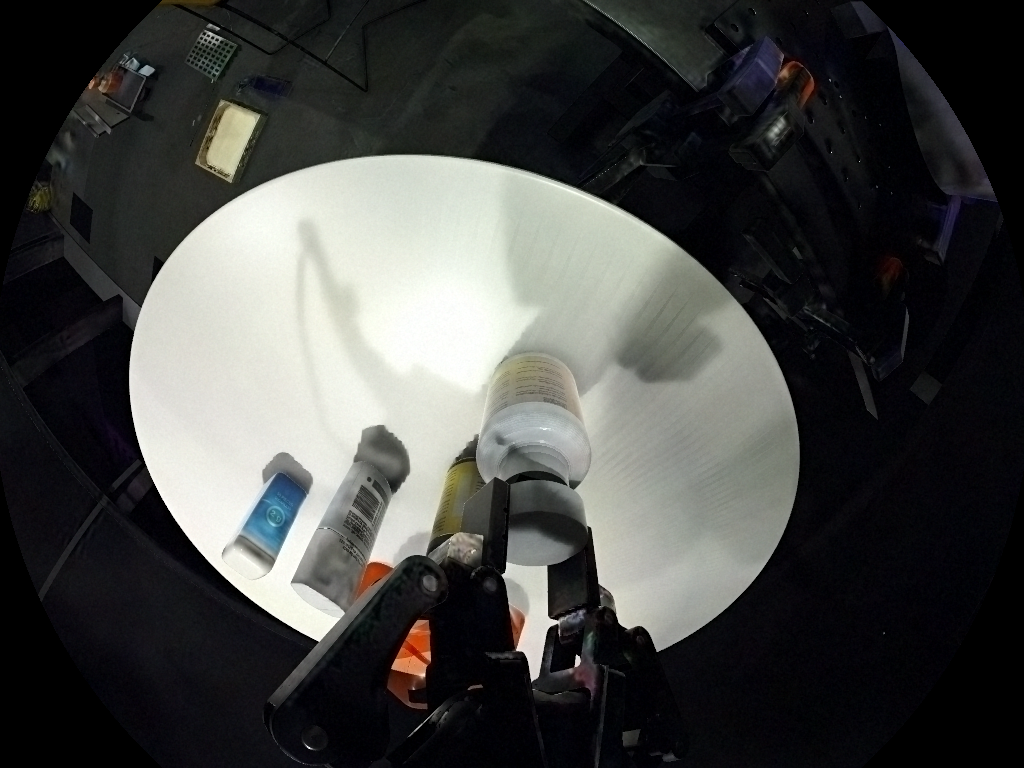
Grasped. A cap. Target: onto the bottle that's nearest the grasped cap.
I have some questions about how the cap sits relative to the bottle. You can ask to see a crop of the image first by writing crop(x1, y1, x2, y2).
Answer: crop(440, 400, 610, 570)
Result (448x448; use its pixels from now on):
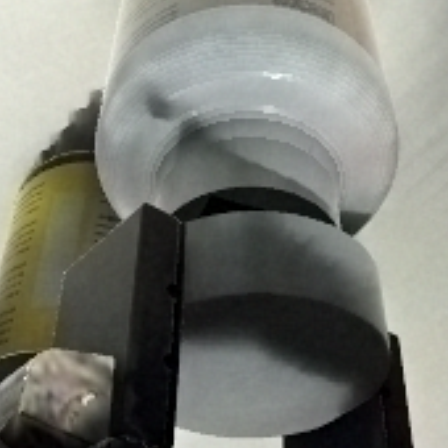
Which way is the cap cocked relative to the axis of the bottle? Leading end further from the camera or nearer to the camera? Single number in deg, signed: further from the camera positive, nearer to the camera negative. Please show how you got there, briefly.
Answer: If it were straight, the cap would be seen about 49° from end-on
It's seen about 53° from end-on
Its back end leans 53 - 49 = 4° further from the camera, so its leading end points nearer to the camera
=> -4
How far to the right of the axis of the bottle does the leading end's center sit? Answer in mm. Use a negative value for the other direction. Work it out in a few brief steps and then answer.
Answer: Leading end at (251, 296), bottle at (248, 254)
Gap along the axis ≈ 12.1 mm
Pushed straight on, it lands at (250, 240)
Its miss has a component of 2.1 px to the right
Scale that way ≈ 6.18 px/mm
Offset = 2.1 / 6.18 = 0.3 mm
=> 0.3
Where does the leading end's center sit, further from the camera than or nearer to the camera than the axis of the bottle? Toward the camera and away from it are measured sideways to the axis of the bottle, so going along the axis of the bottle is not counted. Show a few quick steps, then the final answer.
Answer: Leading end at (251, 296), bottle at (248, 254)
Gap along the axis ≈ 12.1 mm
Pushed straight on, it lands at (250, 240)
Its miss has a component of 14.5 px nearer to the camera
Scale that way ≈ 4.21 px/mm
Offset = 14.5 / 4.21 = 3.4 mm
=> nearer
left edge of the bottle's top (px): (153, 255)
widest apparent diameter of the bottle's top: 188 px
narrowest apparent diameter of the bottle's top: 127 px
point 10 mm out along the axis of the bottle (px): (249, 300)
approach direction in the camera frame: [0.04, -0.48, 0.88]
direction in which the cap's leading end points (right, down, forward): [0.03, -0.53, 0.85]
